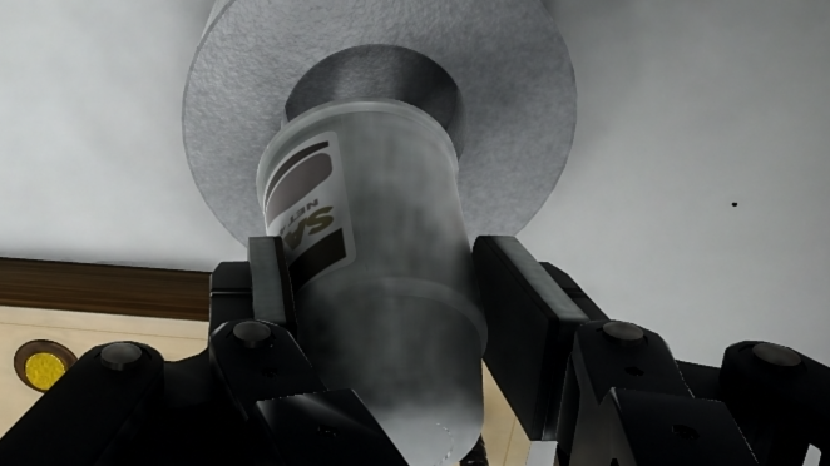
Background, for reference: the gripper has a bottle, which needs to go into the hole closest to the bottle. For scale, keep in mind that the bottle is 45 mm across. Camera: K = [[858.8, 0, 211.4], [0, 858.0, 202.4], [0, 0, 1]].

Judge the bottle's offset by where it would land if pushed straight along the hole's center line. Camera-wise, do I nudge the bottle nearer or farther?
farther
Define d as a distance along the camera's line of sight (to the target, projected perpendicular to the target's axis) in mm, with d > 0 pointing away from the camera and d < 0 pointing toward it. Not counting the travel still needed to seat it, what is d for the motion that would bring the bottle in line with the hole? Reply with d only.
2
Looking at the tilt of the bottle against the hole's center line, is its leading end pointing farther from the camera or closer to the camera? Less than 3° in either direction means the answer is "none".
Closer
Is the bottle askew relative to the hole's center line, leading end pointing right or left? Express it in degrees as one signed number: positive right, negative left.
-4
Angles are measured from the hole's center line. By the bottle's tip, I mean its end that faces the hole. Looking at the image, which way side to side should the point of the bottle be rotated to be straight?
Right
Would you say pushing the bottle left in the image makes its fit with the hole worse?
Yes
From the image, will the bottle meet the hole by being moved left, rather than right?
No
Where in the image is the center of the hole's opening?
[372, 132]
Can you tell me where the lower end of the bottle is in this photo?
[355, 177]
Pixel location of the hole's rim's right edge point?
[468, 123]
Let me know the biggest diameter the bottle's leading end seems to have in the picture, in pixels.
201 px
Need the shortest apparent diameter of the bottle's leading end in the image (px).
151 px
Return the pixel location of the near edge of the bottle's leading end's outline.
[349, 95]
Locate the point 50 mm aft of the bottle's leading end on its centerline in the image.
[387, 350]
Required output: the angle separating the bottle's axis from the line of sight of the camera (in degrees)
40°
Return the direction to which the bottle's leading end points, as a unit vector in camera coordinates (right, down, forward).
[0.01, -0.66, 0.75]
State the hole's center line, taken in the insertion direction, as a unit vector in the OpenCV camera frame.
[0.12, -0.50, 0.86]
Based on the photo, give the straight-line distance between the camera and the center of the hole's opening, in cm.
22.3 cm
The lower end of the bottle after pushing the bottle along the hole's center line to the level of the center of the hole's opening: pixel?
[352, 127]
